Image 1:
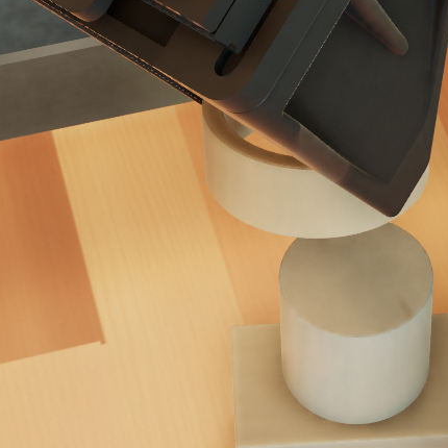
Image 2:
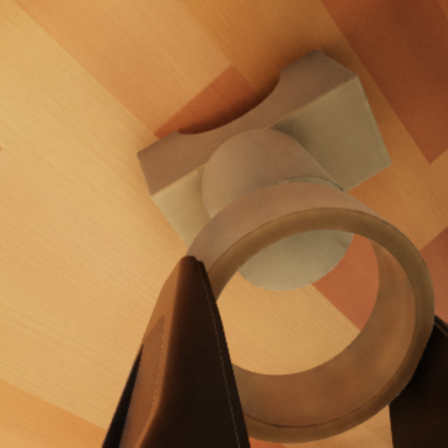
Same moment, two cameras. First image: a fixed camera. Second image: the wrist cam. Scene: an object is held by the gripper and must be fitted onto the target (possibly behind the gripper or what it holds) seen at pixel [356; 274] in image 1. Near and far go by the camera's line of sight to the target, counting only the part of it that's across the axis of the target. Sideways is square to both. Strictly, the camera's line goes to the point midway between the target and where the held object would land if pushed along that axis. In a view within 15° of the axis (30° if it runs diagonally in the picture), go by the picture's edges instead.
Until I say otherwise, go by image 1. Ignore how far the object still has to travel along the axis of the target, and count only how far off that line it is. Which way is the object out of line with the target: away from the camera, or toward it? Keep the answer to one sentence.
It is out of line away from the camera.
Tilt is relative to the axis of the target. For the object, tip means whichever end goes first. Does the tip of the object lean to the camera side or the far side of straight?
It leans to the camera side, by 12.3°.
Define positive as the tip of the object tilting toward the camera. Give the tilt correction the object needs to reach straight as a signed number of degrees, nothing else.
-12.3
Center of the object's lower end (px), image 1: (316, 169)
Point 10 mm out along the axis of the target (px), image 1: (356, 240)
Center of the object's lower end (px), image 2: (291, 292)
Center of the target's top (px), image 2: (295, 236)
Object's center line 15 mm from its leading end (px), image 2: (317, 333)
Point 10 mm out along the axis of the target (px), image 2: (312, 261)
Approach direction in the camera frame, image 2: [-0.36, -0.47, 0.80]
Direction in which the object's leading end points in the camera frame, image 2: [-0.29, -0.30, 0.91]
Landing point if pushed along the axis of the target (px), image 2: (255, 230)
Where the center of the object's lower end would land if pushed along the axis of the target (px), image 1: (318, 248)
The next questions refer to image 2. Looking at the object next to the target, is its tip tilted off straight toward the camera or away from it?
Its tip is tilted off away from the camera.
